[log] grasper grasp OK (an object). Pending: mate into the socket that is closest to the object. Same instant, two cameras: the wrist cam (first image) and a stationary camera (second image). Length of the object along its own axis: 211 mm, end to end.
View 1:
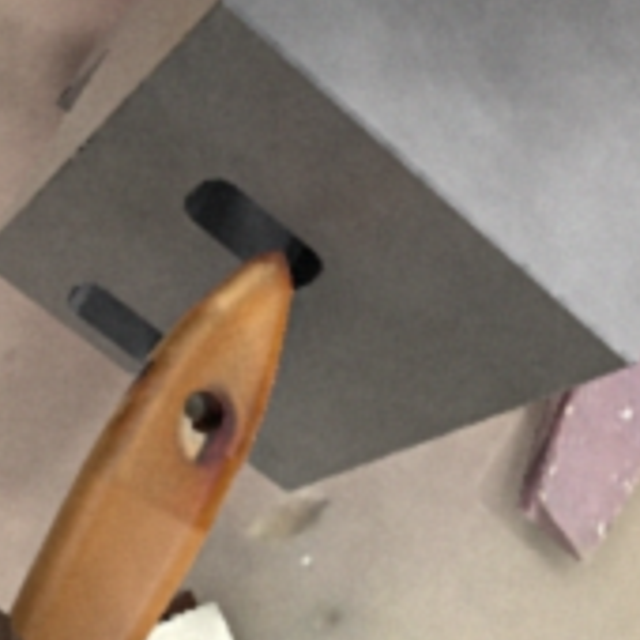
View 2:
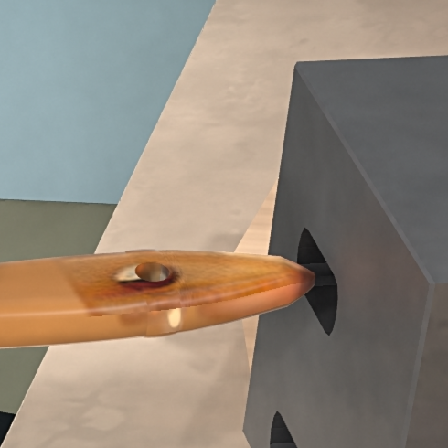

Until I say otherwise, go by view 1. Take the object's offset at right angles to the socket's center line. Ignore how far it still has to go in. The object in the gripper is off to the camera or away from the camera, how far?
To the camera, 1.9 mm.

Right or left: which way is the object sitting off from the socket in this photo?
right

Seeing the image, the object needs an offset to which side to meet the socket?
The left

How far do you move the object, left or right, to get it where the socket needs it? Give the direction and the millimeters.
4.7 mm left
